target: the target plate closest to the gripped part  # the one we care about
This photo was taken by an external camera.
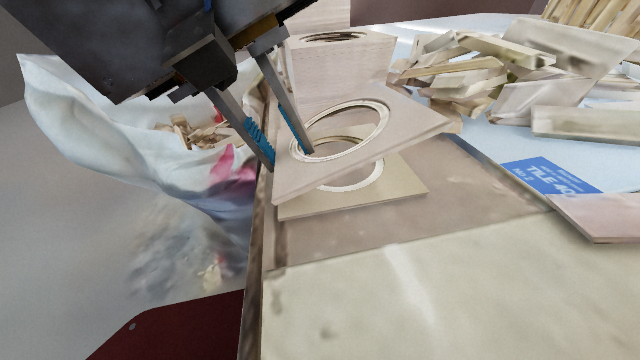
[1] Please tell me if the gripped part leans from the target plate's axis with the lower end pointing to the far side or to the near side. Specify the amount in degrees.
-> Near side, 1 degree
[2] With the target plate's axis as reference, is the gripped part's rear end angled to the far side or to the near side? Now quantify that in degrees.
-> Far side, 1 degree
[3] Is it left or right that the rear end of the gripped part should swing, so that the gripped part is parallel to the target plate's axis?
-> Right
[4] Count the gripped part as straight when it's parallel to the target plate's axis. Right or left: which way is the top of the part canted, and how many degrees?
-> Left, 20 degrees
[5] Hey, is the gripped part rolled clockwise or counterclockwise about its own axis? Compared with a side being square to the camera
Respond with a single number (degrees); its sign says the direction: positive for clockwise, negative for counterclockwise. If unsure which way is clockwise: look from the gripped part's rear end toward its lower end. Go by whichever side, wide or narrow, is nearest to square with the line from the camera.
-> -3
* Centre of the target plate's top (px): [337, 158]
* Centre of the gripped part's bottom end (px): [337, 131]
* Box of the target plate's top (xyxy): [276, 122, 430, 219]
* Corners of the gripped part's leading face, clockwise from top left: [279, 133], [375, 85], [453, 127], [275, 206]
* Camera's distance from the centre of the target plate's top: 19.6 cm
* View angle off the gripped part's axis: 63 degrees
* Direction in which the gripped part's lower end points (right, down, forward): [0.40, 0.69, 0.60]
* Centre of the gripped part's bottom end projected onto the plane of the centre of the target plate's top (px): [337, 159]
